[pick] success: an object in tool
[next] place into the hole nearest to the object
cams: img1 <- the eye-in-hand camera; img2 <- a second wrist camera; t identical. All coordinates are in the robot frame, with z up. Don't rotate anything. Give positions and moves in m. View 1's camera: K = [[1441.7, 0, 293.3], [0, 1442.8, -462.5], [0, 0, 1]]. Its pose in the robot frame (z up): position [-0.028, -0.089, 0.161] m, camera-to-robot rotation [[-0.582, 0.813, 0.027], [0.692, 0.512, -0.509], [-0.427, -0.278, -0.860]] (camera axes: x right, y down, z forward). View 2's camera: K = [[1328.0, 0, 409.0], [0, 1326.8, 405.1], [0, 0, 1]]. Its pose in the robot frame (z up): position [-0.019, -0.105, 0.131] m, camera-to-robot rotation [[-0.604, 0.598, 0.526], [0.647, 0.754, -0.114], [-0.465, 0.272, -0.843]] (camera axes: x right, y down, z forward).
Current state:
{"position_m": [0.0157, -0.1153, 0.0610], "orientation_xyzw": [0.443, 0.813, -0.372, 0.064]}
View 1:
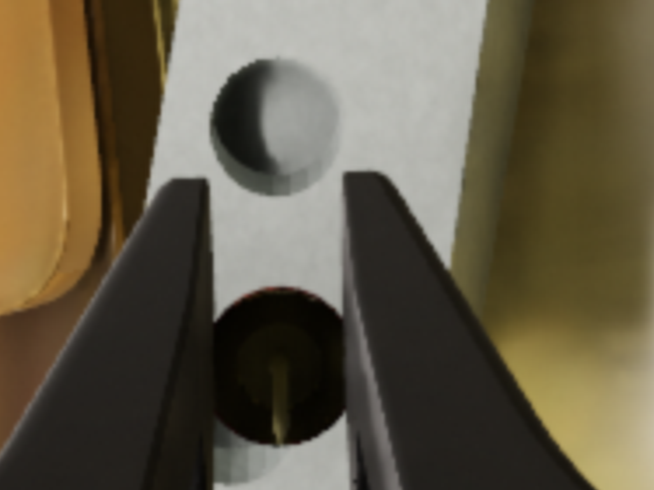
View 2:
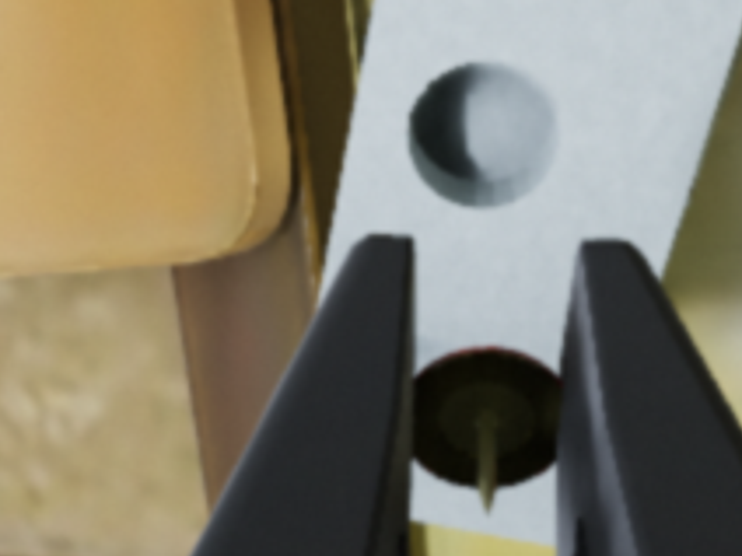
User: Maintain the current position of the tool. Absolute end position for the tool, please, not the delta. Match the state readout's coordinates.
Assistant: [0.0157, -0.1153, 0.0610]
